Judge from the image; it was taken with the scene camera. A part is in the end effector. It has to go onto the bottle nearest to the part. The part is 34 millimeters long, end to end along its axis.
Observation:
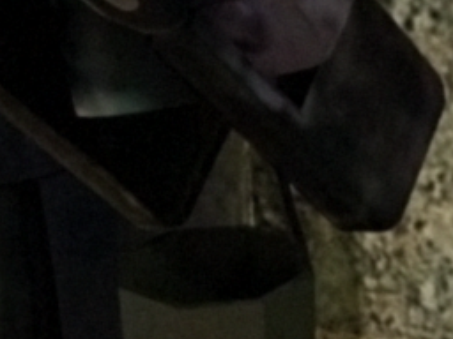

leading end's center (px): [206, 86]
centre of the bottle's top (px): [215, 264]
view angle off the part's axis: 84°
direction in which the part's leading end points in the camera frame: [0.18, 0.94, 0.30]
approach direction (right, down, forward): [-0.01, 0.88, 0.47]
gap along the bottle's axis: 23.0 mm
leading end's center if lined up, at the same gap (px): [206, 87]
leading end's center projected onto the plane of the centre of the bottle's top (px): [215, 264]

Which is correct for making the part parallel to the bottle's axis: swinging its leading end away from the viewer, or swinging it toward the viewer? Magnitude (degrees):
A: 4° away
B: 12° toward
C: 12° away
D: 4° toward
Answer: C

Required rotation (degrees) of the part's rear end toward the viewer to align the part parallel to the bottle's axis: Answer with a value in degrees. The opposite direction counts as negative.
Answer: +12

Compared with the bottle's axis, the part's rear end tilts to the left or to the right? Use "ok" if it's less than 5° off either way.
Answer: left

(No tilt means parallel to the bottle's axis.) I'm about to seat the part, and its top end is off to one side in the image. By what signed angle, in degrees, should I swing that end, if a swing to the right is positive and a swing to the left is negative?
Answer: 10°

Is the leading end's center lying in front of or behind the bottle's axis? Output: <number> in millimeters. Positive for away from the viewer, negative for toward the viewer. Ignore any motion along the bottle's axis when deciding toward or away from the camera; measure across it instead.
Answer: 0.0
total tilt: 15°
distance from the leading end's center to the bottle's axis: 0.0 mm
